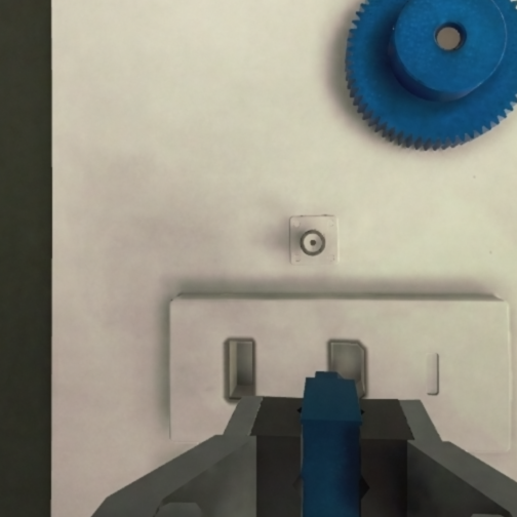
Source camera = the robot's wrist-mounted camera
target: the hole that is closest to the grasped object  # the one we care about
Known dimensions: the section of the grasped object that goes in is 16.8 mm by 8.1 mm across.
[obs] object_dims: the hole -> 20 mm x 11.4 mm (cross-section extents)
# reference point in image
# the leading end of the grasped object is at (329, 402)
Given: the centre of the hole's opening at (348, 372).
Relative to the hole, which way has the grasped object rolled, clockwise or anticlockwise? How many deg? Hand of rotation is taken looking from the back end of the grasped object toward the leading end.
clockwise, 1°

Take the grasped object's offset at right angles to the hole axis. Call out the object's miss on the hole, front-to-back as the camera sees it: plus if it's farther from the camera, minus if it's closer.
-3.6 mm

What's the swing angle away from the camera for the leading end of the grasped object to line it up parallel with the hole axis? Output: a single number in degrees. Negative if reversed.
1

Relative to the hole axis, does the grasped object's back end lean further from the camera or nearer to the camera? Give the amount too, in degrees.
further, 1°

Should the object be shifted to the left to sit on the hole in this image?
No

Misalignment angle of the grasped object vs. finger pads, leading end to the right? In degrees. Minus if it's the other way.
0
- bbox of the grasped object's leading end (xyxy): [314, 371, 344, 433]
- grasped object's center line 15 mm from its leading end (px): (330, 438)
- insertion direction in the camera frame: [0.05, 0.01, 1.00]
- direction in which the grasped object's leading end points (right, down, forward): [0.04, -0.02, 1.00]
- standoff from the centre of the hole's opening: 26.5 mm
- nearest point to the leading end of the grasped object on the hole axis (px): (353, 415)
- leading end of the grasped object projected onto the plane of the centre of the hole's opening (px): (329, 362)
